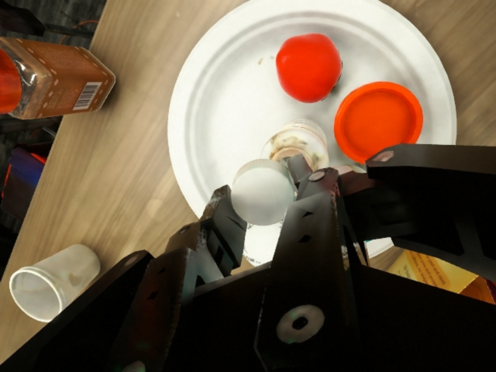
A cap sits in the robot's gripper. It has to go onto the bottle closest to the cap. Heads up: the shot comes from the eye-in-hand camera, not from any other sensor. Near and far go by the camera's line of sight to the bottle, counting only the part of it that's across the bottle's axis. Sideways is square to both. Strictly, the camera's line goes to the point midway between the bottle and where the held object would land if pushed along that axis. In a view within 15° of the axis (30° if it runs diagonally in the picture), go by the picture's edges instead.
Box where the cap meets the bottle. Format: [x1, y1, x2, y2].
[200, 110, 320, 230]
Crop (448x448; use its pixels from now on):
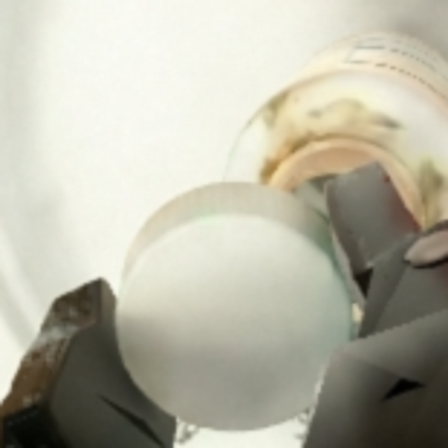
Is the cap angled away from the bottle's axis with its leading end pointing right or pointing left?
Left
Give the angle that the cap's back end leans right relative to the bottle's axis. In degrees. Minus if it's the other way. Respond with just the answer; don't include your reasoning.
10
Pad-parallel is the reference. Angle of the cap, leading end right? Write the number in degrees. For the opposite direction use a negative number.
1
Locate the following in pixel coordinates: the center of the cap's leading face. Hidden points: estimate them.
[235, 290]
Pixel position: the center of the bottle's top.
[333, 238]
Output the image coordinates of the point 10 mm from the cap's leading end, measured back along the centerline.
[233, 324]
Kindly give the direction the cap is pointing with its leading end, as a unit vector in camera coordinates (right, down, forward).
[0.07, -0.37, 0.93]
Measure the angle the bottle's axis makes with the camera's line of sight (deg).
17 degrees
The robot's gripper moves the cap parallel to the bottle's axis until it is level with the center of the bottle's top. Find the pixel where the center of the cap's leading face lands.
[281, 213]
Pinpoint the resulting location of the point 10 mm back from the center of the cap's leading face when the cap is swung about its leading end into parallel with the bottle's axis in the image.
[218, 319]
